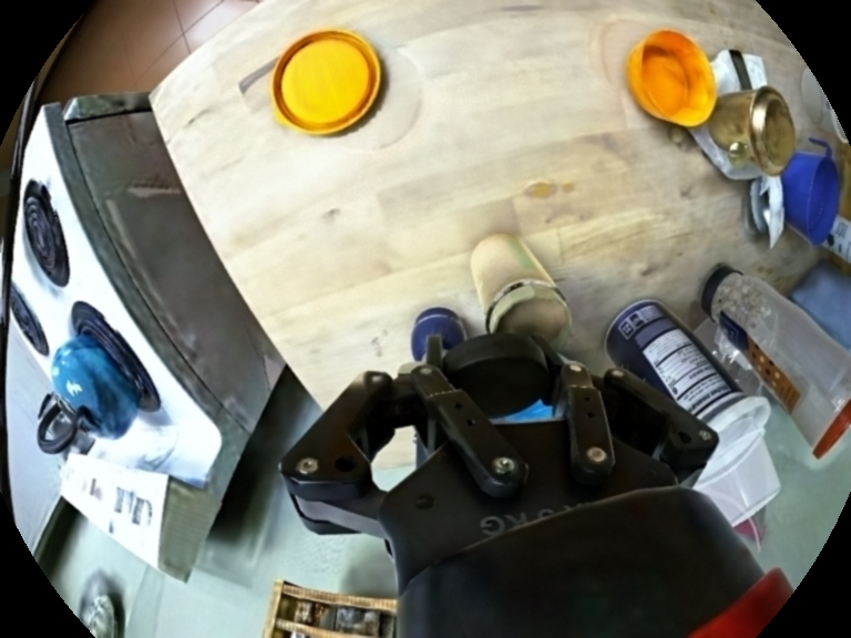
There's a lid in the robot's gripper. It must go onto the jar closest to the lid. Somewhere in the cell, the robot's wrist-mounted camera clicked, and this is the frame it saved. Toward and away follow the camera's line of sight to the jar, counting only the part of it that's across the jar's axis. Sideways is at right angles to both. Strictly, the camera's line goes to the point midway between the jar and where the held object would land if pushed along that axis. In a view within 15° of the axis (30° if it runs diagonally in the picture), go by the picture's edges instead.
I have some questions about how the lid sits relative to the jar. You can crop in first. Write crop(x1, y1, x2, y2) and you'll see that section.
crop(360, 160, 650, 450)
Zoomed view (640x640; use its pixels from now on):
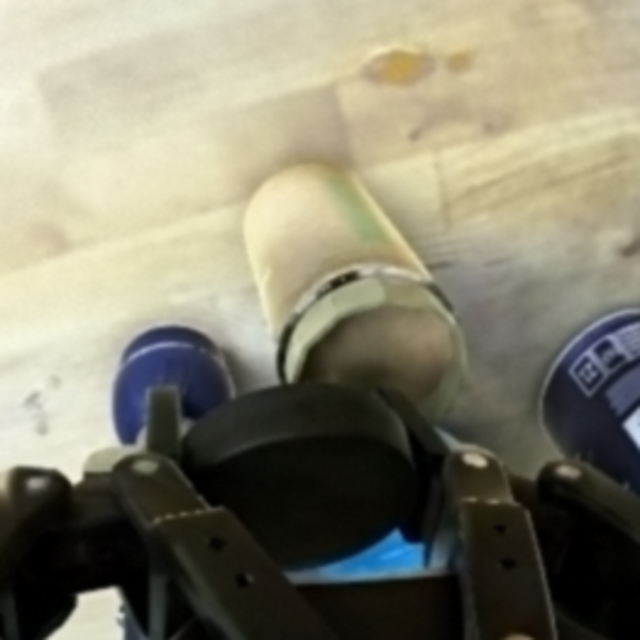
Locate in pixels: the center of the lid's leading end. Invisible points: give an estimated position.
(290, 463)
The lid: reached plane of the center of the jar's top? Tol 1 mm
No
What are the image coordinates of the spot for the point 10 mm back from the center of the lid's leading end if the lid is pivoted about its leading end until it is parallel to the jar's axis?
(297, 496)
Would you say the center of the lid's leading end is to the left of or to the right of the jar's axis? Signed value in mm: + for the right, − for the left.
-24.9
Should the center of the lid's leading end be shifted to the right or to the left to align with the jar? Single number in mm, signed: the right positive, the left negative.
+24.9
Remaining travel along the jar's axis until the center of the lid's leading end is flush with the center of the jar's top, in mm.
20.8 mm
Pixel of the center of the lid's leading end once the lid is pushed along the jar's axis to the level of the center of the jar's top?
(279, 404)
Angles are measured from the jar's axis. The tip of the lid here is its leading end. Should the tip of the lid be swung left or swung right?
It should be swung left.
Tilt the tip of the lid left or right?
Left
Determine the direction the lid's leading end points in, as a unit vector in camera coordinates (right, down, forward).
[0.02, -0.68, 0.73]
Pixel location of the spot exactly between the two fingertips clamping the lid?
(270, 420)
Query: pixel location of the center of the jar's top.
(381, 380)
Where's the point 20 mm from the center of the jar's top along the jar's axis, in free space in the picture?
(403, 434)
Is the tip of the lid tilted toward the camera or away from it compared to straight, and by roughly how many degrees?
Toward the camera, 9°
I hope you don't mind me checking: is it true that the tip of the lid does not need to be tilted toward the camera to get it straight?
Yes
